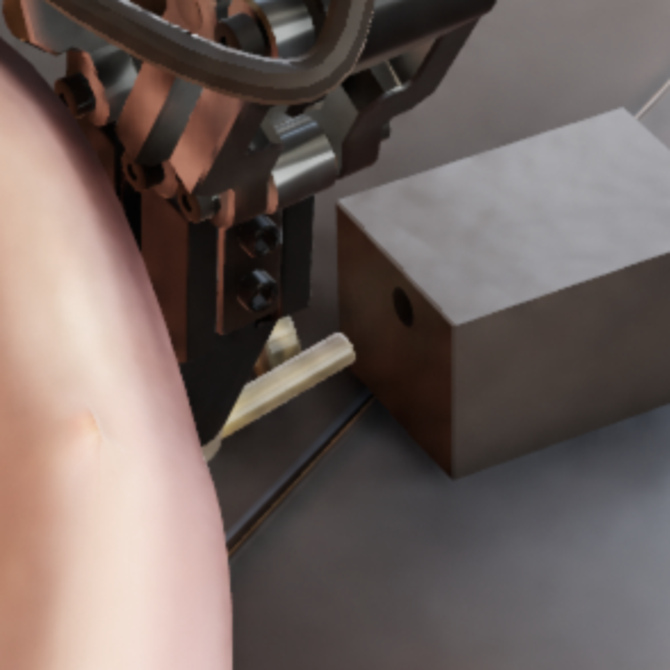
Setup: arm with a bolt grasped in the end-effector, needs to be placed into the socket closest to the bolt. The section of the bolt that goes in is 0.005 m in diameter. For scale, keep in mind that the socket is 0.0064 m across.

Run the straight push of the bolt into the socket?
No. Swing the bolt's tail end 11 degrees up in the image, pivoting on its leading end. Move the bolt 3 mm up in the image and 6 mm away from the camera. Then slide it straight in.
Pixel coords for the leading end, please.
(346, 346)
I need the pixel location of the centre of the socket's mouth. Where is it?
(403, 307)
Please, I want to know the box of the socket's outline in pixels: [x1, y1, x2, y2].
[392, 286, 413, 327]
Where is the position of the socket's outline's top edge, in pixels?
(396, 286)
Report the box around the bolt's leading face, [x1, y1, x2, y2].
[336, 331, 356, 361]
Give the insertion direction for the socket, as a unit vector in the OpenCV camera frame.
[0.87, -0.31, 0.39]
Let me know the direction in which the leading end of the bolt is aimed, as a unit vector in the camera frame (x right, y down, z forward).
[0.80, -0.47, 0.38]
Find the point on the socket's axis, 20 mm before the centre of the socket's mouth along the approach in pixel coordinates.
(283, 347)
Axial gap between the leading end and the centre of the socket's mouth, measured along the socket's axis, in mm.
13 mm
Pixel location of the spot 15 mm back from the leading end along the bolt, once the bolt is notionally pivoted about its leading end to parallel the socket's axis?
(254, 378)
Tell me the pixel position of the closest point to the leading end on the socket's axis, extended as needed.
(326, 333)
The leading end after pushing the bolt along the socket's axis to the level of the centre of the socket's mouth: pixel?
(423, 320)
